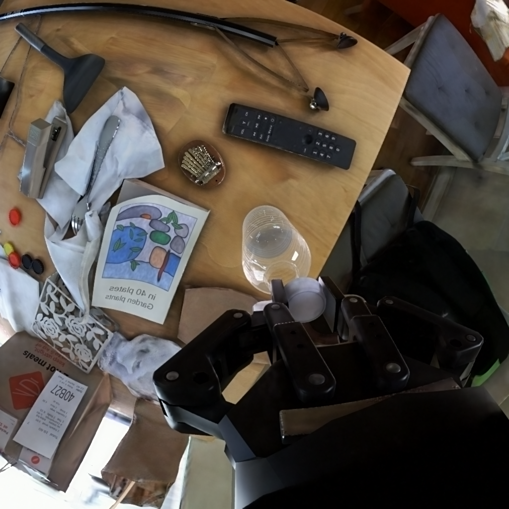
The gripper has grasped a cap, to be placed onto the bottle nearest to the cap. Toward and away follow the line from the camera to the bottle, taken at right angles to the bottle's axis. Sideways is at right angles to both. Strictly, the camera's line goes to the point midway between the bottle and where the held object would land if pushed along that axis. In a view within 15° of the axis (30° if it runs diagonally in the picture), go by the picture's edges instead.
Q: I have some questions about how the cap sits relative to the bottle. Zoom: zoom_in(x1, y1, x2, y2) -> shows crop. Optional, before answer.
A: zoom_in(230, 240, 330, 340)
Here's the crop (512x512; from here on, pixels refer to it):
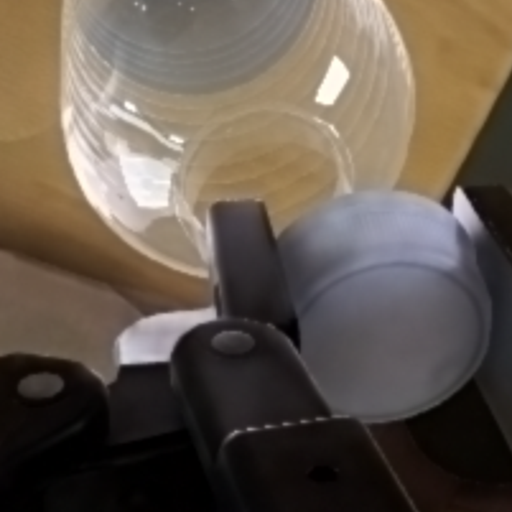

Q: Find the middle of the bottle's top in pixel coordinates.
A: (265, 191)

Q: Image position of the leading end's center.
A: (367, 284)

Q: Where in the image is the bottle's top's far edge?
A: (295, 268)

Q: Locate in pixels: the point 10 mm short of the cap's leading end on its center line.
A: (381, 333)

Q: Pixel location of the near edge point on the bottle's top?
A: (233, 110)

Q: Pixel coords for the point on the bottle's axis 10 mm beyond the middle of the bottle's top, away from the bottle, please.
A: (275, 219)

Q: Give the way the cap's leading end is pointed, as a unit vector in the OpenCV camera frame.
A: [-0.02, -0.46, 0.89]

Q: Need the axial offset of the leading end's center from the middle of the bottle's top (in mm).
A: 35.6 mm

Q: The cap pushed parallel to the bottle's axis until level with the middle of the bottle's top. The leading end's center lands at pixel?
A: (319, 174)

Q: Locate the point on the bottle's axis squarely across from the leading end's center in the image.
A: (303, 304)

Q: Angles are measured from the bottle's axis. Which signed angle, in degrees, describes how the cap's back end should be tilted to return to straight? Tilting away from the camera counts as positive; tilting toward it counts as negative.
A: -7.9°

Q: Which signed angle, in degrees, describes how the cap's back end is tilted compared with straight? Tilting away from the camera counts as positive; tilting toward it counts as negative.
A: +7.9°

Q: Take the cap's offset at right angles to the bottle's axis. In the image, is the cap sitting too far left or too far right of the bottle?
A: Right

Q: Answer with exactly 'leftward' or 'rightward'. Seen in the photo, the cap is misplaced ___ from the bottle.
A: rightward

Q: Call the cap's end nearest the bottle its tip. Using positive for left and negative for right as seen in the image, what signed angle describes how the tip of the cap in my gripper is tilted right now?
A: -3.8°

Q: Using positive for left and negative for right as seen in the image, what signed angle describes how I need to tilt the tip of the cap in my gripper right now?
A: 3.8°

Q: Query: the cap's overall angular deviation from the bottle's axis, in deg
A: 8.7°
